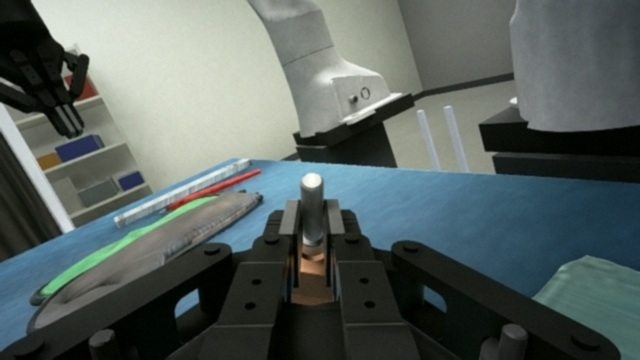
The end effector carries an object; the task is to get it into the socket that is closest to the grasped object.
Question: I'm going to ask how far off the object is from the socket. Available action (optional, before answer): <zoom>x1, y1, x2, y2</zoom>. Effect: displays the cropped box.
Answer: <zoom>240, 140, 400, 300</zoom>
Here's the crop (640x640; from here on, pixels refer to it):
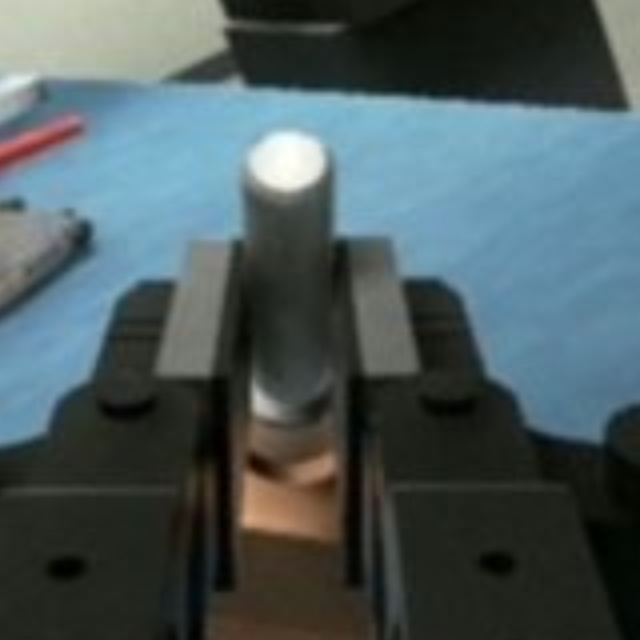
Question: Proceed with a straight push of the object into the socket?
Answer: Not yet. Swing the object's back end 11.9° to the far side, pivoting on its leading end. Shift the object 1.9 mm to the far side. Then slide it straight in.
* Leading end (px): [292, 412]
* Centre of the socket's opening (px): [293, 433]
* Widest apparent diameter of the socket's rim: 129 px
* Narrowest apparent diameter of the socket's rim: 98 px
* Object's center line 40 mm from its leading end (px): [288, 218]
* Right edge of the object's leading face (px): [354, 411]
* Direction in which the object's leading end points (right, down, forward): [0.00, 0.65, 0.76]
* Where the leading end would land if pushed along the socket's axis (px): [293, 444]
